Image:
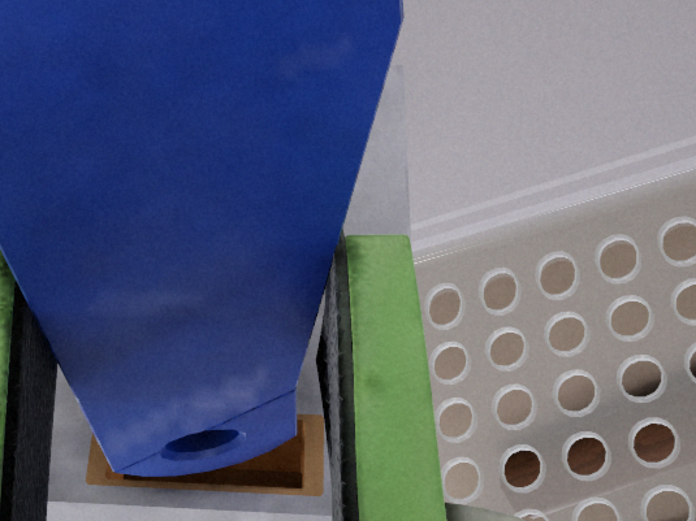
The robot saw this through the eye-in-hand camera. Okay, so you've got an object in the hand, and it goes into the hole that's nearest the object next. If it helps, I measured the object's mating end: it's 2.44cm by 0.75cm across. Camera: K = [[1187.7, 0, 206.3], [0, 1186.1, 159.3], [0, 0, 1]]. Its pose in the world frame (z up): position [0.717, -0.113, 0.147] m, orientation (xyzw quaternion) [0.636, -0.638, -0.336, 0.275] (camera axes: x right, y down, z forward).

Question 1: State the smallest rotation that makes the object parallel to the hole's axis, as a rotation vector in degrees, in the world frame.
[0, 8, 1]
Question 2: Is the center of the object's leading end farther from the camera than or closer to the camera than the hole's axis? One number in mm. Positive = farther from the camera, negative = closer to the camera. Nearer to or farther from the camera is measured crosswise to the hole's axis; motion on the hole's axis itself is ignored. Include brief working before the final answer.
Leading end at (201, 445), hole at (206, 449)
Gap along the axis ≈ 2.7 mm
Pushed straight in, it lands at (202, 453)
Its miss has a component of 4.2 px closer to the camera
Scale that way ≈ 6.8 px/mm
Offset = 4.2 / 6.8 = 0.6 mm
So: -0.6
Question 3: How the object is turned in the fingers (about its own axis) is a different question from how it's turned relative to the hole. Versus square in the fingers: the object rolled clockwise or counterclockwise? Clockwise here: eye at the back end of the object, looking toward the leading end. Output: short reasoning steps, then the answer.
Across its leading end, its midline runs from (161, 452) to (241, 437)
Square in the fingers, that would run from (161, 445) to (242, 444)
So it's rolled about 10° counterclockwise
So: counterclockwise
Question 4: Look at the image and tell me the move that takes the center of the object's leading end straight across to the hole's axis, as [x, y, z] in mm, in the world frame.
[0.0, -0.5, -0.7]
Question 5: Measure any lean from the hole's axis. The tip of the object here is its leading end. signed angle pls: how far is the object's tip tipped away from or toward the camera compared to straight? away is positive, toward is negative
+8°
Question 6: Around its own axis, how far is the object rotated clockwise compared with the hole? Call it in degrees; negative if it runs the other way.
-14
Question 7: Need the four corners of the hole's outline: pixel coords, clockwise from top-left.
(113, 411), (305, 420), (304, 488), (104, 478)
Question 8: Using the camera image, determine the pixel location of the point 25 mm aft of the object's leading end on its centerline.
(194, 381)
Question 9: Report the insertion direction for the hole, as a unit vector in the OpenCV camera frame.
[0.04, 0.63, 0.78]
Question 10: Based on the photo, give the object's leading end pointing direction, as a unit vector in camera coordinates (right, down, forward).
[0.03, 0.51, 0.86]
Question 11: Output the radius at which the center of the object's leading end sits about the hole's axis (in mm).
0.8
